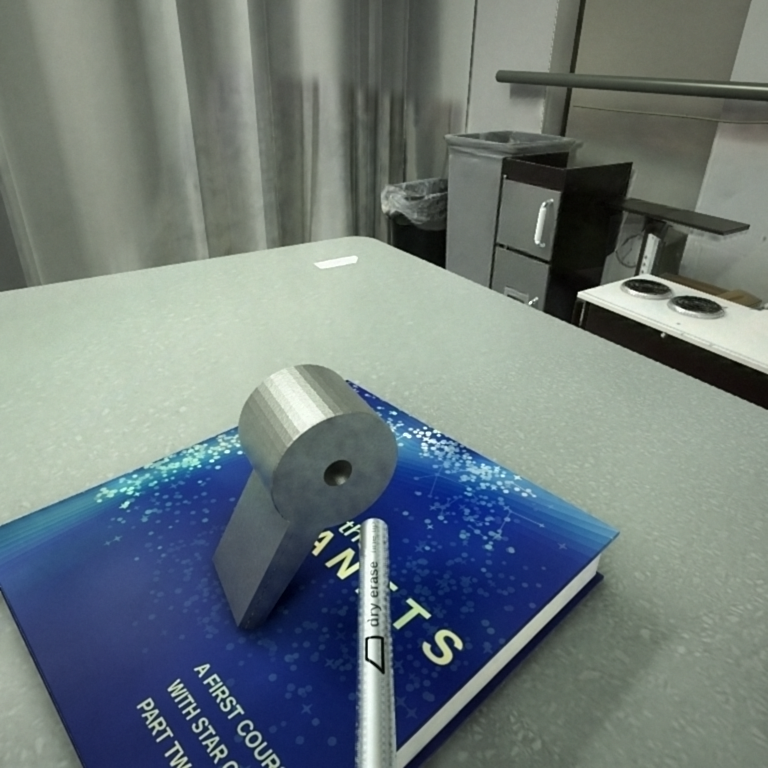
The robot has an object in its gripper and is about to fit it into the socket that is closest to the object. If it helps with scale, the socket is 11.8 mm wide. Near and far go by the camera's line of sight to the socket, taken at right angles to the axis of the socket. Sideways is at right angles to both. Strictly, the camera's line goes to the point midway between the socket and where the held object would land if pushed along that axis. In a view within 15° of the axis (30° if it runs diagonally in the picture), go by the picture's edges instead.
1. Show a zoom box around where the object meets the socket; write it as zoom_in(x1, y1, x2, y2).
zoom_in(280, 440, 480, 640)
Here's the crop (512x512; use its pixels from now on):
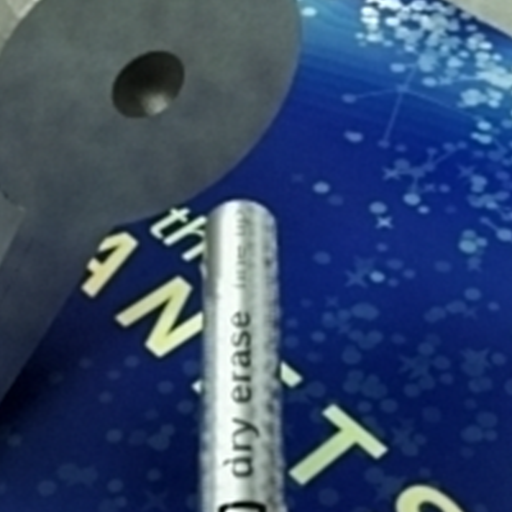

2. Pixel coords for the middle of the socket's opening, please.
(148, 84)

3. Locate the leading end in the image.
(239, 224)

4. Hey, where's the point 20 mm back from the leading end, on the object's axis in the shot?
(240, 338)

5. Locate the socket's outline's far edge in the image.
(165, 107)

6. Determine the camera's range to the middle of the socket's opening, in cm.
22.7 cm

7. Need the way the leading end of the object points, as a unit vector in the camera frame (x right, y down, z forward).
[-0.02, -0.50, 0.87]

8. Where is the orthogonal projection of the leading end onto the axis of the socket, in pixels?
(233, 198)

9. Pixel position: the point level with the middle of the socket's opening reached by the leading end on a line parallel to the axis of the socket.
(155, 109)

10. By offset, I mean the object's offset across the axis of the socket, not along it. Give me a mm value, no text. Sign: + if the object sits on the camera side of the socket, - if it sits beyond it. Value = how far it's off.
-5.0

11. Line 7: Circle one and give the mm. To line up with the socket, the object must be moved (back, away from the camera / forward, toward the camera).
Forward, toward the camera, 5.0 mm

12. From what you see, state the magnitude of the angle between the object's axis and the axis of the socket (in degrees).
27
